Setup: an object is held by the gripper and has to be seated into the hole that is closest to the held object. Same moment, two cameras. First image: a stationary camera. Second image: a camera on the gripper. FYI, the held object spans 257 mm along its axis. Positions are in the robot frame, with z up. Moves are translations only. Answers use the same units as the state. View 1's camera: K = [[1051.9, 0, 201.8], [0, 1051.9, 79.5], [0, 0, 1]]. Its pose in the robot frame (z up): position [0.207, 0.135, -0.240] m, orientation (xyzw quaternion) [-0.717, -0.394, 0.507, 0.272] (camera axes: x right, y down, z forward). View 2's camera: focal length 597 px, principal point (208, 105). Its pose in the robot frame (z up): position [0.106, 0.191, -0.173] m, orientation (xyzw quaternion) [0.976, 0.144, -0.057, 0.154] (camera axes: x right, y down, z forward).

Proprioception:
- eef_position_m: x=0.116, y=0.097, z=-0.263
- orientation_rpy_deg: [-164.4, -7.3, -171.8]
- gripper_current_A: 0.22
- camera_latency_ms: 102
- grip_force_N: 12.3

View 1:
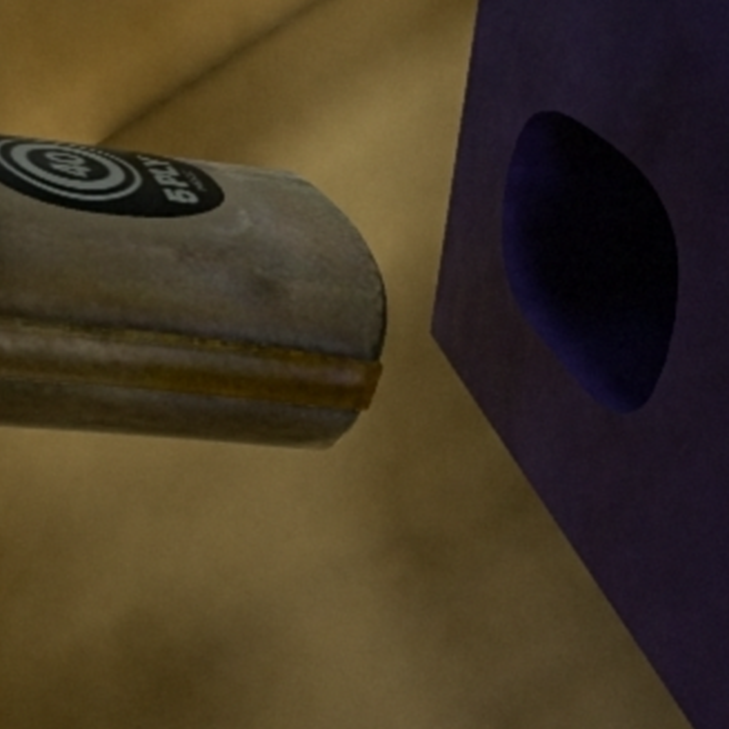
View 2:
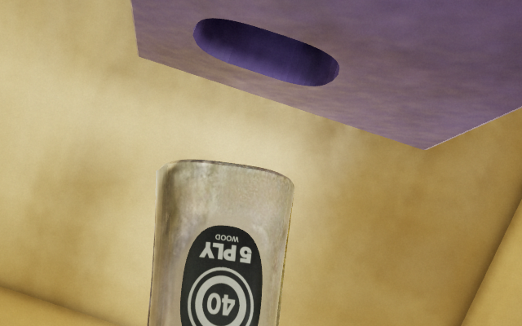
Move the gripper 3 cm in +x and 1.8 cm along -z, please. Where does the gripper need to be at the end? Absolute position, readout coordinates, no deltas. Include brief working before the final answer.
Now at x=0.116, y=0.097, z=-0.263
Move by x=0.030, y=0.000, z=-0.018
x: 0.116 + 0.030 = 0.146
y: 0.097 + 0.000 = 0.097
z: -0.263 - 0.018 = -0.281
Final answer: x=0.146, y=0.097, z=-0.281
